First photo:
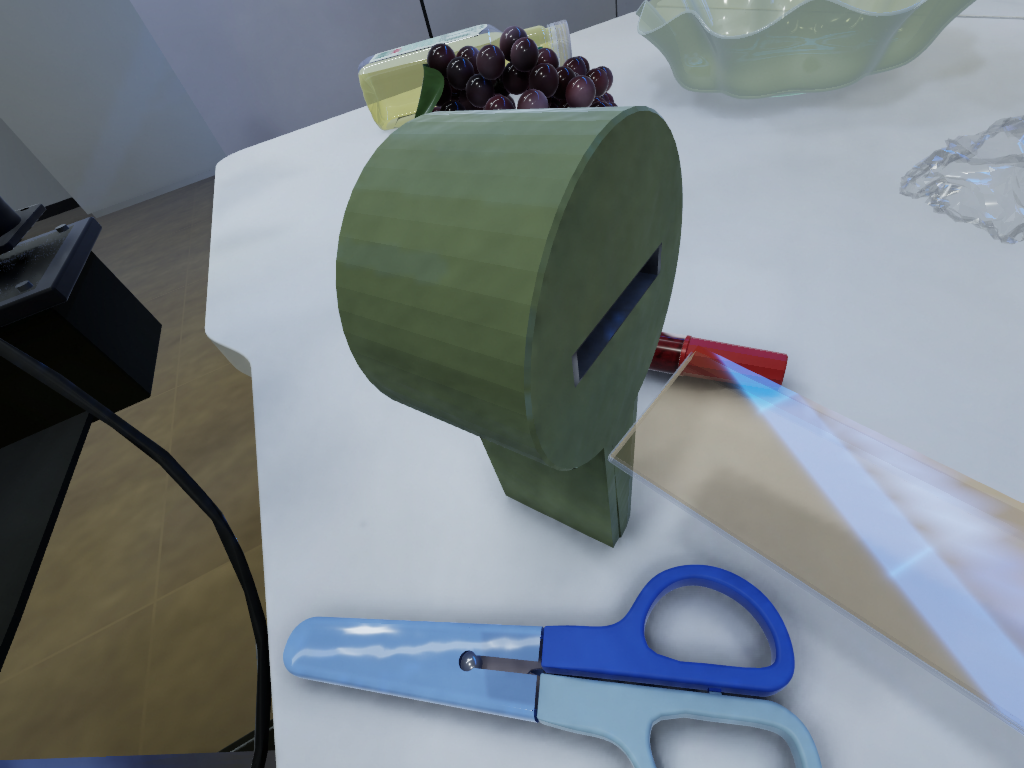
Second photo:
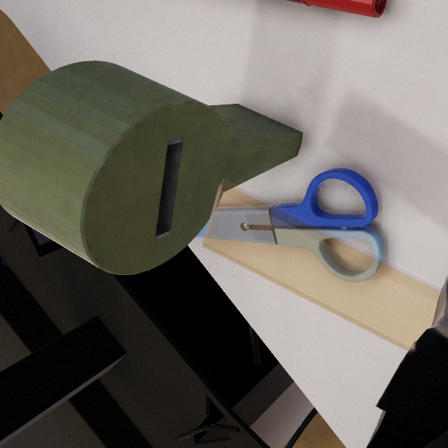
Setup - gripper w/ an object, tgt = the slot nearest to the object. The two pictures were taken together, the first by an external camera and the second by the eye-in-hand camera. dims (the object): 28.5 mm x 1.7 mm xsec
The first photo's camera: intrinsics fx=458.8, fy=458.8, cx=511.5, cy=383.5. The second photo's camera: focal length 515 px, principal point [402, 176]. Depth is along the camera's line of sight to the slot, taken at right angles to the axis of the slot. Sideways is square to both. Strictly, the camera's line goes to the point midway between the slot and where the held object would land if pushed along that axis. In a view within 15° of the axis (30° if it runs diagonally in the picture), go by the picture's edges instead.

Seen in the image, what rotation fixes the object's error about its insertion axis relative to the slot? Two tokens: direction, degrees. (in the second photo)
clockwise 4
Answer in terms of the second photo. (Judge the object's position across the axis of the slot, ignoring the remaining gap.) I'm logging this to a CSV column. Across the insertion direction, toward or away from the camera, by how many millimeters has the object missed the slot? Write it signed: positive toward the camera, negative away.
-13.4
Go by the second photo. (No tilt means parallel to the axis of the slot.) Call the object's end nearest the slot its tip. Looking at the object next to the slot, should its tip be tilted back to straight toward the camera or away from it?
Its tip should be tilted back away from the camera.
